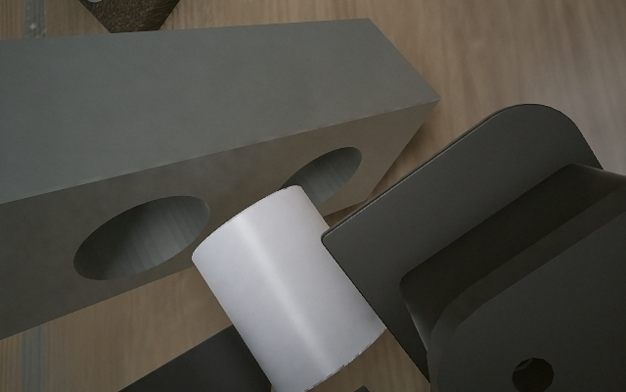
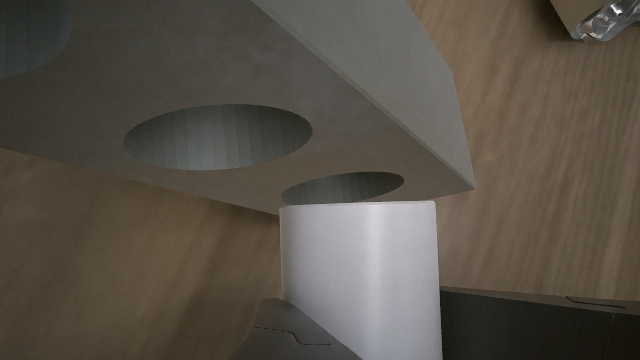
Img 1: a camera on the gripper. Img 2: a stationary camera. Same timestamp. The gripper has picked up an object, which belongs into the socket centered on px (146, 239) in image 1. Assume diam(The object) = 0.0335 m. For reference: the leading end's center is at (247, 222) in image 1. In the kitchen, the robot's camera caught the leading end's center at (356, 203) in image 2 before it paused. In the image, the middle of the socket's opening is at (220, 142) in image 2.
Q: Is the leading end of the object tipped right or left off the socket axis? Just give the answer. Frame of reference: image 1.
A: left

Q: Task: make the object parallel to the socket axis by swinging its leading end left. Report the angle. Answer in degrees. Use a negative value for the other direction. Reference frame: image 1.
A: -4

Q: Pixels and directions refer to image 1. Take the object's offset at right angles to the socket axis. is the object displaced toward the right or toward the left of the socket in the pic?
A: toward the right

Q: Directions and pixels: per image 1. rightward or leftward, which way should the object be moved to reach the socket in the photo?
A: leftward

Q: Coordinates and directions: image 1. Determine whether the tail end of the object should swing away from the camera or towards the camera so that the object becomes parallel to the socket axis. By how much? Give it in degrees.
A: towards, 13°

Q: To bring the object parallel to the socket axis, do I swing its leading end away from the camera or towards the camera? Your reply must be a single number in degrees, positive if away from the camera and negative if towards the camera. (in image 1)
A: 13

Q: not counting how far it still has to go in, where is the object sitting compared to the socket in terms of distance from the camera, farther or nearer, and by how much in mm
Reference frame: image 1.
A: nearer, 12.0 mm

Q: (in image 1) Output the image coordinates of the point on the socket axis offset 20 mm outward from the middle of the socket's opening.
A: (177, 299)

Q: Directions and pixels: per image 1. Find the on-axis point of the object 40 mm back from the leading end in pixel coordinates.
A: (335, 353)

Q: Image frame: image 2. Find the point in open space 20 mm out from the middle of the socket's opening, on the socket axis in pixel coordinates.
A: (229, 235)

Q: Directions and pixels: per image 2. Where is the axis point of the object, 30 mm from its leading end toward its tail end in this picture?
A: (361, 343)

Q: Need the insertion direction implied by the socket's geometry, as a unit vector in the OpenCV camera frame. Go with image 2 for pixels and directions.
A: [-0.13, -0.96, 0.26]

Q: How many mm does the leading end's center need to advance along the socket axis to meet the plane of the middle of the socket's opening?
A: 15.2 mm

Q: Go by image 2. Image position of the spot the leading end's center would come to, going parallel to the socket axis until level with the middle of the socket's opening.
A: (346, 138)

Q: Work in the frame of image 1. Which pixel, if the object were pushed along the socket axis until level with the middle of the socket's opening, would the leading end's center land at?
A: (220, 178)
